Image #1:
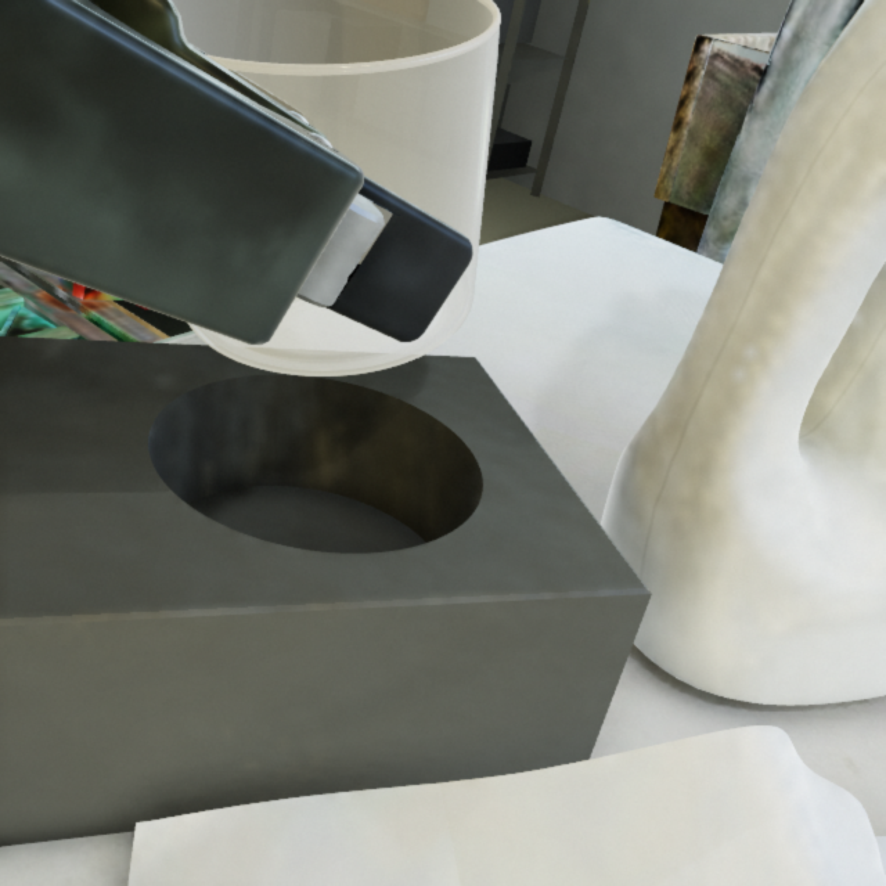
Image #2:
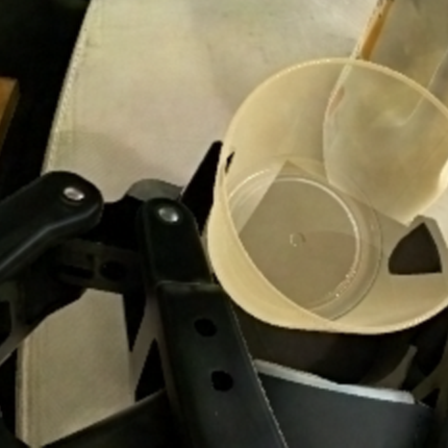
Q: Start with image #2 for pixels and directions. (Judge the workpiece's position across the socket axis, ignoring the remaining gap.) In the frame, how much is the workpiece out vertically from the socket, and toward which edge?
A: 16.9 mm, toward the top edge
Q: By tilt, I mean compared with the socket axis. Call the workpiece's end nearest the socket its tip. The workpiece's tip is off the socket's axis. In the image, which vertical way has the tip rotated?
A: Up
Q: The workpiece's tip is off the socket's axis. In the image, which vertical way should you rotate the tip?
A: Down
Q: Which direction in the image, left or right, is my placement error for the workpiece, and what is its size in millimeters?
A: Left, 22.5 mm
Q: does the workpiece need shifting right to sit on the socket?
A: yes
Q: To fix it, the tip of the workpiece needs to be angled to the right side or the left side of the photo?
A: It needs to be angled to the left side.
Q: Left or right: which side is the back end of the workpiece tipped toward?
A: Left
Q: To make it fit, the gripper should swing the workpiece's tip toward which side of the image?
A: Left
